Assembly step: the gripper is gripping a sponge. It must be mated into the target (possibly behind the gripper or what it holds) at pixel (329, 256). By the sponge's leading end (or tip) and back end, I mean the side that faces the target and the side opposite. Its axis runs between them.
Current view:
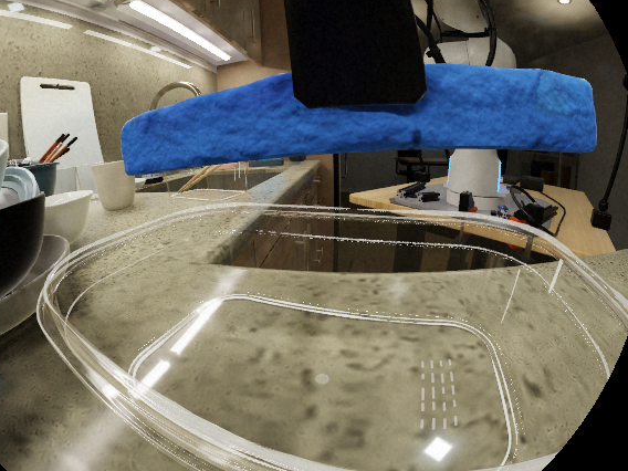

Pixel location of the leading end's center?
(357, 149)
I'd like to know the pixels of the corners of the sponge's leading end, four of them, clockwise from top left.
(117, 179), (241, 158), (483, 145), (607, 156)
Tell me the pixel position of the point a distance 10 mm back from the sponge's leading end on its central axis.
(354, 115)
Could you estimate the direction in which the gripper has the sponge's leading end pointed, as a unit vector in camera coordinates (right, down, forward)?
[0.10, 0.97, 0.20]
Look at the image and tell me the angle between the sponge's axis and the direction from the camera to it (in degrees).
89°
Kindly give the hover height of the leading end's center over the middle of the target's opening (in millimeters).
31.5 mm
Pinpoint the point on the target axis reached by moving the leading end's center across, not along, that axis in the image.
(329, 150)
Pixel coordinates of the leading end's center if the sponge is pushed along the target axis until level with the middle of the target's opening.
(355, 250)
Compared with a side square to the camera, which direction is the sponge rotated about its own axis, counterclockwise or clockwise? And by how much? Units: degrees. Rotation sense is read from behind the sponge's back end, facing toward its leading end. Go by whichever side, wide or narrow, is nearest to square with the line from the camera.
Clockwise, 3°
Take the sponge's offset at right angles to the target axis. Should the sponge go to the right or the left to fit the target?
It should go to the left.
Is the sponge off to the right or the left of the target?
It's off to the right.
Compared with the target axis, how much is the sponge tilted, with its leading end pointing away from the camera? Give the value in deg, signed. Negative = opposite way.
-1
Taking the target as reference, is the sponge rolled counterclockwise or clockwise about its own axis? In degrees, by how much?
Counterclockwise, 3°
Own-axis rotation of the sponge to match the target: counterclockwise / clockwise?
Clockwise
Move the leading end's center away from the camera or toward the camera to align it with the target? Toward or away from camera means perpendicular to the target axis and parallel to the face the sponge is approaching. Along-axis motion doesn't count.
Toward
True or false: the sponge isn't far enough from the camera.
False
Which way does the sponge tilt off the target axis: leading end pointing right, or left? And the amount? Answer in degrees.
Right, 3°
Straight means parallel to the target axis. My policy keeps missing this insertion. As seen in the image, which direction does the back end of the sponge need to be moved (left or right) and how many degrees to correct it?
Right, 3 degrees
